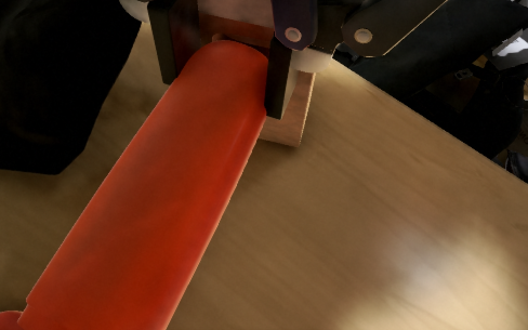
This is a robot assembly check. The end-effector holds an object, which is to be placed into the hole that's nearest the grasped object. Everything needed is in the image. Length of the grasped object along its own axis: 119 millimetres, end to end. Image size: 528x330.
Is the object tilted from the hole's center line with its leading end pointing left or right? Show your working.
Leading end at [248, 50]
50 mm back along its center line: [186, 157]
If it were straight, that would be at [210, 162]
The difference has a component of 24.3 px left
At about 2.86 px/mm, that's 24.3 / 2.86 = 8.5 mm
Its tail end leans asin(8.5 / 50) = 10° that way, so its leading end points right
So: right
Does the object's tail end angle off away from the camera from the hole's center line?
yes
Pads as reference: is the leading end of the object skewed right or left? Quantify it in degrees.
right, 6 degrees
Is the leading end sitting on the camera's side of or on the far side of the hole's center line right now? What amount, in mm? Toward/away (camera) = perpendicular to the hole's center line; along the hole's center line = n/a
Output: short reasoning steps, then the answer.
Leading end at [248, 50], hole at [253, 52]
Gap along the axis ≈ 2.4 mm
Pushed straight in, it lands at [249, 46]
Its miss has a component of 4.8 px towards the camera
Scale that way ≈ 1.52 px/mm
Offset = 4.8 / 1.52 = 3.2 mm
So: camera's side, 3.2 mm
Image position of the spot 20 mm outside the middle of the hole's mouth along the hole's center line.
[239, 92]
